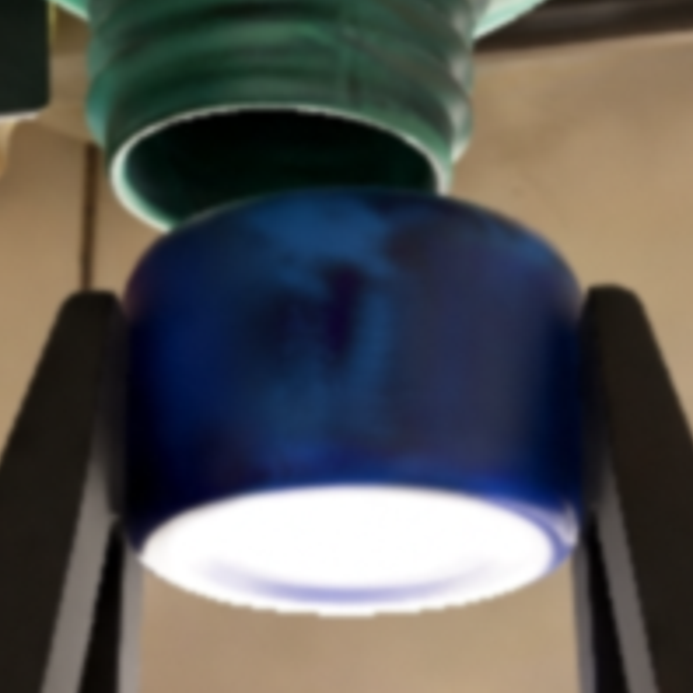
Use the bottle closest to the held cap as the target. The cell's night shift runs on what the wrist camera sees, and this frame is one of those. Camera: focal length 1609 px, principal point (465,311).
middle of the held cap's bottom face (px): (355,300)
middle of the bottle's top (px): (280,185)
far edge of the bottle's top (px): (282,255)
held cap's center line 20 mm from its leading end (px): (354,552)
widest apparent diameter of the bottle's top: 350 px
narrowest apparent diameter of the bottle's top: 155 px
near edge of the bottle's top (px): (277,99)
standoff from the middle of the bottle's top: 9.9 mm
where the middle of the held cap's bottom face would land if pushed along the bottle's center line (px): (355,183)
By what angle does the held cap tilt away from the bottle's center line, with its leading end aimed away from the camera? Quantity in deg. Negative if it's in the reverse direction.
5
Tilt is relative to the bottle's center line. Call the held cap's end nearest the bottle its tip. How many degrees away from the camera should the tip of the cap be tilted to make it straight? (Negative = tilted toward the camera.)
-5°
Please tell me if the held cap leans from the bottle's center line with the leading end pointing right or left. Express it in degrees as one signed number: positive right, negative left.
0
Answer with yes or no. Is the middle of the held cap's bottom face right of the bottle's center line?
yes
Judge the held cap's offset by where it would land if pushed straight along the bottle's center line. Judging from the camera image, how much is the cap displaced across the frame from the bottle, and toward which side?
5.9 mm toward the right
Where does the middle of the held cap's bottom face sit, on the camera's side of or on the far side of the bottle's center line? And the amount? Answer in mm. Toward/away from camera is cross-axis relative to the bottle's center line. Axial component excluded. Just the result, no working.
camera's side, 0.6 mm
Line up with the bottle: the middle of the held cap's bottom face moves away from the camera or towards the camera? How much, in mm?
away, 0.6 mm
